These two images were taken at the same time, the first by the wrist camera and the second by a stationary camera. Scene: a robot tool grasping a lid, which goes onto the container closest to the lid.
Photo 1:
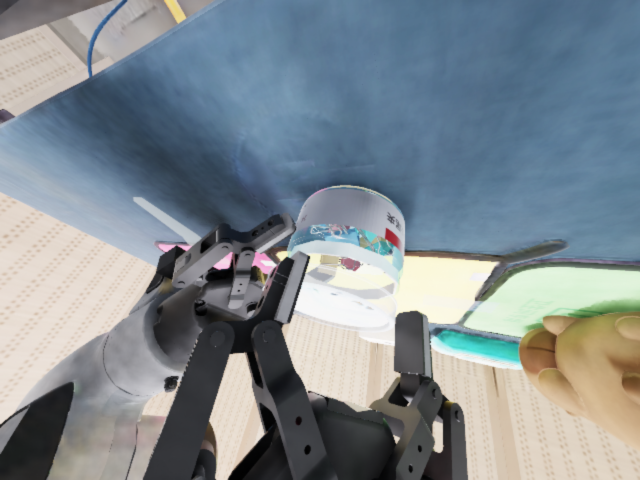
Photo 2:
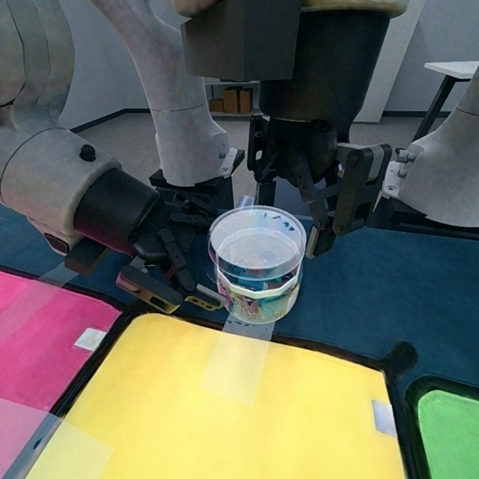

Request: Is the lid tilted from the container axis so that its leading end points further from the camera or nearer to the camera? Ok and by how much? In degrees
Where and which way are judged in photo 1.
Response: 2° further
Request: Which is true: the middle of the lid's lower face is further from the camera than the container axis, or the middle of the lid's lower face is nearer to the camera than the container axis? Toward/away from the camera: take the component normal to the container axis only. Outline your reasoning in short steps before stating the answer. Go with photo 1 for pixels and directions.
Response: Photo 1: leading end at (329, 294), container at (339, 280)
Photo 2: leading end at (255, 241), container at (258, 255)
Let g be the gap along the axis, d the offset away from photo 1's camera, and s the offset to the right in photo 1
s ≈ -6.0 mm
In photo 1 it looks 12.5 mm out along the axis: 0.94 g + 0.34 d + 0.01 s = 12.5
In photo 2 it looks 14.8 mm out along the axis: 0.66 g - 0.65 d - 0.38 s = 14.8
Solving: g = 14.9 mm, d = -4.2 mm
So: Nearer
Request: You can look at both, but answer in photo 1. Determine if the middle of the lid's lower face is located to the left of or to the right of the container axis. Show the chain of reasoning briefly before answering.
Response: Leading end at (329, 294), container at (339, 280)
Gap along the axis ≈ 14.9 mm
Pushed straight on, it lands at (332, 277)
Its miss has a component of 7.1 px to the left
Scale that way ≈ 1.19 px/mm
Offset = 7.1 / 1.19 = 6.0 mm
So: Left
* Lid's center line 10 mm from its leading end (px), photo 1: (326, 306)
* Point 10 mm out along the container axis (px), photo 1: (337, 292)
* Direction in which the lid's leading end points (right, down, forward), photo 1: [0.26, -0.81, 0.52]
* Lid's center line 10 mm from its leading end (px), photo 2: (255, 234)
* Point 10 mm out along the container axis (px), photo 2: (258, 249)
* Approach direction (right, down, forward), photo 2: [0.05, 0.71, 0.70]
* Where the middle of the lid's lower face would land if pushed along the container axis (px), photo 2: (255, 250)
